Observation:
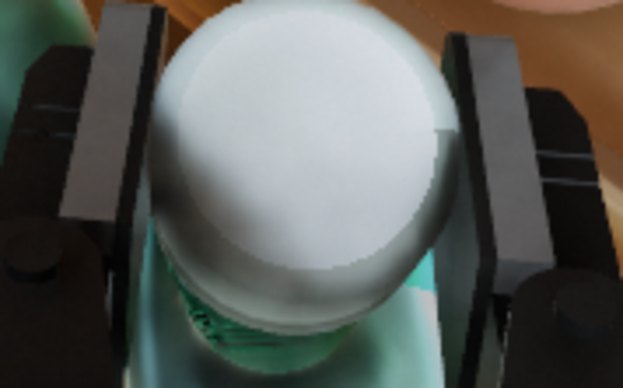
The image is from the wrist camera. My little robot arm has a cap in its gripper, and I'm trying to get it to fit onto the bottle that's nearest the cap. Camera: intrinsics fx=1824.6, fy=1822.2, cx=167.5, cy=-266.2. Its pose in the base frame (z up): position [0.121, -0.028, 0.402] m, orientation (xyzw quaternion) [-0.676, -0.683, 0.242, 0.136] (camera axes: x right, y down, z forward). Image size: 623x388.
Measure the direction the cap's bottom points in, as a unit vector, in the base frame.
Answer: [-0.10, -0.15, -0.98]
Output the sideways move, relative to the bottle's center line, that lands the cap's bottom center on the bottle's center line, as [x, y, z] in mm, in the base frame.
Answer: [0.8, -5.1, 0.0]
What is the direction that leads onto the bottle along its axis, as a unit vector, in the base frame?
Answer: [0.00, 0.00, -1.00]
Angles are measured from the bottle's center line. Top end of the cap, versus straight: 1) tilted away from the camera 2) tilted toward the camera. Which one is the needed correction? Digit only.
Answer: 1
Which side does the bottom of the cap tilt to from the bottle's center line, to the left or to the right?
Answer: left
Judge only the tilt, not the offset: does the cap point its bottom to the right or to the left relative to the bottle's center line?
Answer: left
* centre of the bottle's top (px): [257, 230]
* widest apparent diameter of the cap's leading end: 292 px
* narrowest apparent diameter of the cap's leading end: 282 px
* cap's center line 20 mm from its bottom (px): [303, 145]
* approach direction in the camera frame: [0.14, 0.51, 0.85]
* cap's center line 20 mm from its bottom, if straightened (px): [274, 124]
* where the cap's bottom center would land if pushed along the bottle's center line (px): [301, 223]
